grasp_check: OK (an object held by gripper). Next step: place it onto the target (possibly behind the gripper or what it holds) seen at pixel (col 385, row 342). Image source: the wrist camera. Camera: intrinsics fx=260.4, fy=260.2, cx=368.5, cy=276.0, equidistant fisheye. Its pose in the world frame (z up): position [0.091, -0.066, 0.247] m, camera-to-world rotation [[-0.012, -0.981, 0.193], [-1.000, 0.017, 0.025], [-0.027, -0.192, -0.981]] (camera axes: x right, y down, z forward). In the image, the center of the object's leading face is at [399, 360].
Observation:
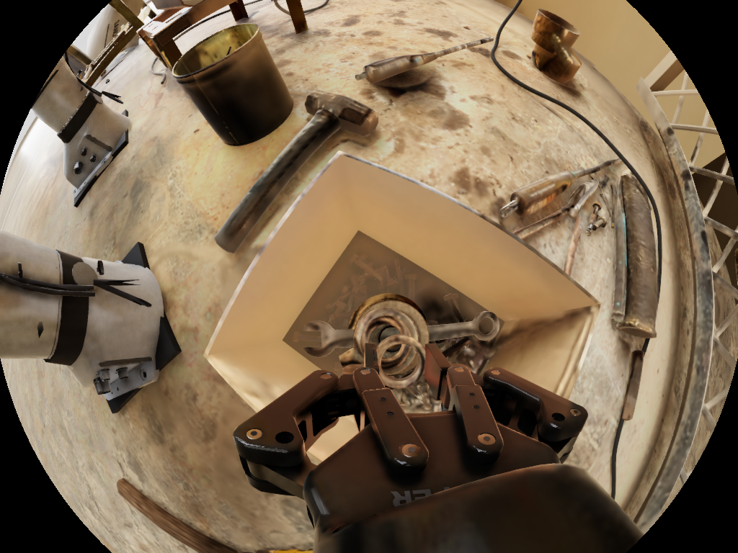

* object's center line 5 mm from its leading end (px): [400, 362]
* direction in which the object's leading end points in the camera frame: [-0.04, 0.06, 1.00]
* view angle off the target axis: 4.0°
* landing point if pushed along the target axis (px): [398, 360]
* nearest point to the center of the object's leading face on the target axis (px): [385, 342]
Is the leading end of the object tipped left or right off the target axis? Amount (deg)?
3.7° left
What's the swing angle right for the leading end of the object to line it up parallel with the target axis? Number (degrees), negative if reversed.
3.7
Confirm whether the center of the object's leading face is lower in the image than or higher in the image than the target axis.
lower
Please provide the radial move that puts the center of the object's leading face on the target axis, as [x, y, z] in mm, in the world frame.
[12.3, 8.8, 0.0]
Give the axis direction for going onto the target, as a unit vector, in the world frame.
[0.00, 0.00, -1.00]
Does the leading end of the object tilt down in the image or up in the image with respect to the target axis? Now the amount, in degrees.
Unclear from this view: somewhere between 16.0° up and 12.0° down. I'd look again from closer, or from another side.
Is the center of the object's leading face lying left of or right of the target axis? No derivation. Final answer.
right
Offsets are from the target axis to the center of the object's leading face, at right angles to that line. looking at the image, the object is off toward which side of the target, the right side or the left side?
the right side
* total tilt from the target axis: 8.4°
